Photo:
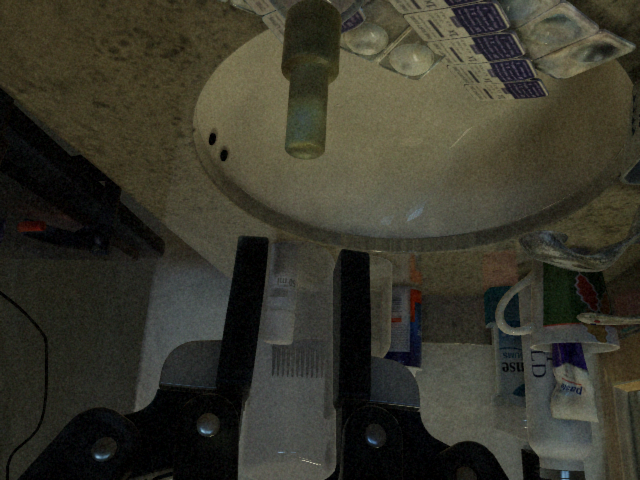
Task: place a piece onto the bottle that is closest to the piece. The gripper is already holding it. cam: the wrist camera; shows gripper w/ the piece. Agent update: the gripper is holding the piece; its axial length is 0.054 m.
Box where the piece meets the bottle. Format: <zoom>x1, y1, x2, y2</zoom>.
<zoom>90, 30, 460, 400</zoom>
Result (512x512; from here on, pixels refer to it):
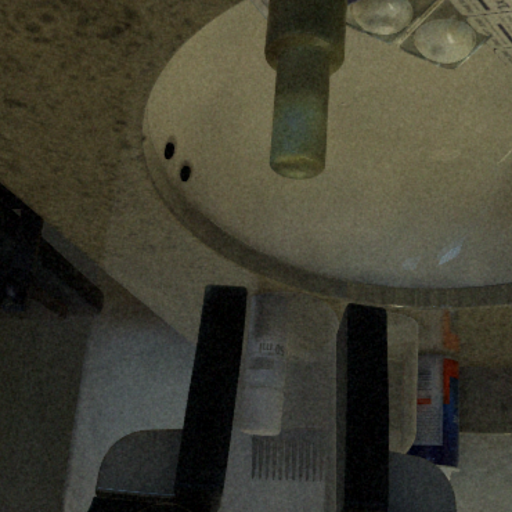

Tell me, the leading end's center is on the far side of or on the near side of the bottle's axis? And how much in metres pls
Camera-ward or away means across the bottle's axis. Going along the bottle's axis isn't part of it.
0.003 m to the near side

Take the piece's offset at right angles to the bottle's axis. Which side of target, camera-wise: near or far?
Near.

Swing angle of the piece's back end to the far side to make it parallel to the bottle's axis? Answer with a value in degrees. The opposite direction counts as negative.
+21

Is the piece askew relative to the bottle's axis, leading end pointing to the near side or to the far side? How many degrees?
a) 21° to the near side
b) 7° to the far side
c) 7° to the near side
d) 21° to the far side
d

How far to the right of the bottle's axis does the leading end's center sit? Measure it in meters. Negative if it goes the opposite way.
0.000

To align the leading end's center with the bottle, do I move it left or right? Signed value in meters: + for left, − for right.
0.000

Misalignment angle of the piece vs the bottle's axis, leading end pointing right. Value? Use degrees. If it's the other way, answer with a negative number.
-2

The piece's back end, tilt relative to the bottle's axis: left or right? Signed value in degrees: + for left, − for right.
-2
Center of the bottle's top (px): [297, 169]
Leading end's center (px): [284, 324]
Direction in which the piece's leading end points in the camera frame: [0.00, -0.77, 0.64]
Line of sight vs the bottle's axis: 62°
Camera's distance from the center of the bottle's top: 16.3 cm
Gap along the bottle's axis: 0.036 m
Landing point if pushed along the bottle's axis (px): [296, 163]
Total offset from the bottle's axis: 0.003 m
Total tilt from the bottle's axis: 21°
